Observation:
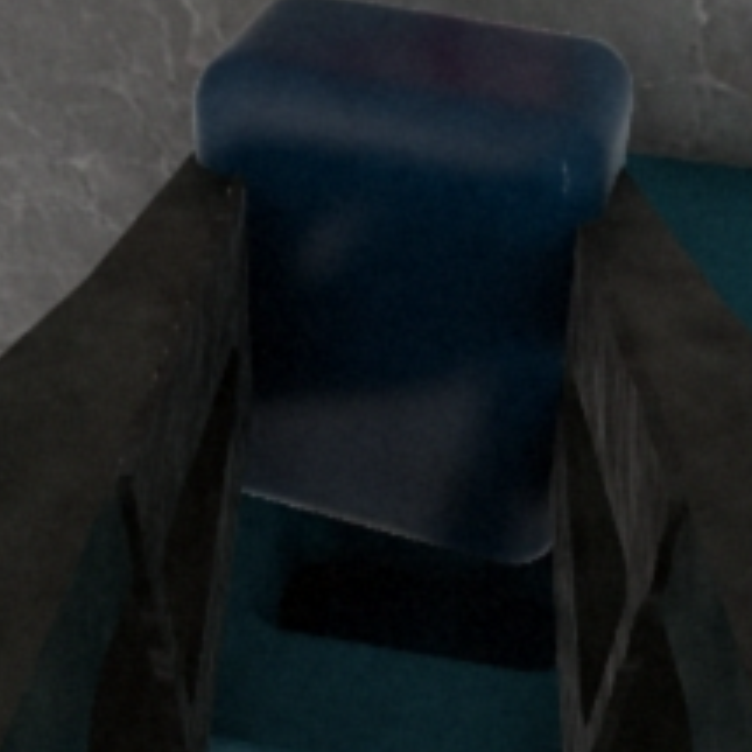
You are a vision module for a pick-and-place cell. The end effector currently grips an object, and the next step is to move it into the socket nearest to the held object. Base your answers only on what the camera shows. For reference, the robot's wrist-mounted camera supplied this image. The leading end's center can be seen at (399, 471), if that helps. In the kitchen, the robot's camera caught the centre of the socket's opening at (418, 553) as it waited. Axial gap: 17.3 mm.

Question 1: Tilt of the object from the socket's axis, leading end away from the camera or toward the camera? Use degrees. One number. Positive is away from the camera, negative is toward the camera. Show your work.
If it were straight, the object would be seen about 31° from end-on
It's seen about 45° from end-on
Its back end leans 45 - 31 = 14° away from the camera, so its leading end points toward the camera
Answer: -14
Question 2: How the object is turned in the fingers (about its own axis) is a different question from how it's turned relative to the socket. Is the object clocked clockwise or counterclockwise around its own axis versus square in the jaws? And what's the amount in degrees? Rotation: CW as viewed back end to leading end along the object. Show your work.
Across its leading end, its midline runs from (253, 433) to (555, 512)
Square in the fingers, that would run from (242, 464) to (558, 478)
So it's rolled about 16° clockwise
Answer: clockwise, 16 deg
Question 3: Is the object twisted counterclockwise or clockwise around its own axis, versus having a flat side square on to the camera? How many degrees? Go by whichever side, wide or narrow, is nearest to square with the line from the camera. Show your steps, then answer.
Across its leading end, its midline runs from (253, 433) to (555, 512)
Square to the camera, that would run from (242, 463) to (558, 480)
So it's rolled about 16° clockwise
Answer: clockwise, 16 deg
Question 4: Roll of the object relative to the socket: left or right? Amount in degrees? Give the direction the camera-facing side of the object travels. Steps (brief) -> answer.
Across its leading end, its midline runs from (253, 433) to (555, 512)
Matched to the socket, that would run from (245, 450) to (559, 493)
So it's rolled about 9° left
Answer: left, 9 deg
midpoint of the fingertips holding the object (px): (405, 194)
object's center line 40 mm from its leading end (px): (413, 143)
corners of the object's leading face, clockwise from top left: (286, 378), (574, 449), (535, 583), (216, 495)
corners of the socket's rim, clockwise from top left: (281, 442), (587, 489), (576, 680), (236, 622)
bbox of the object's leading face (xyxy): [216, 378, 574, 583]
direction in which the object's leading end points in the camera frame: [-0.01, 0.86, 0.51]
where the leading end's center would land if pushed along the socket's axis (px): (395, 552)
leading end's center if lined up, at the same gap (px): (424, 472)
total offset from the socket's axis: 2.6 mm
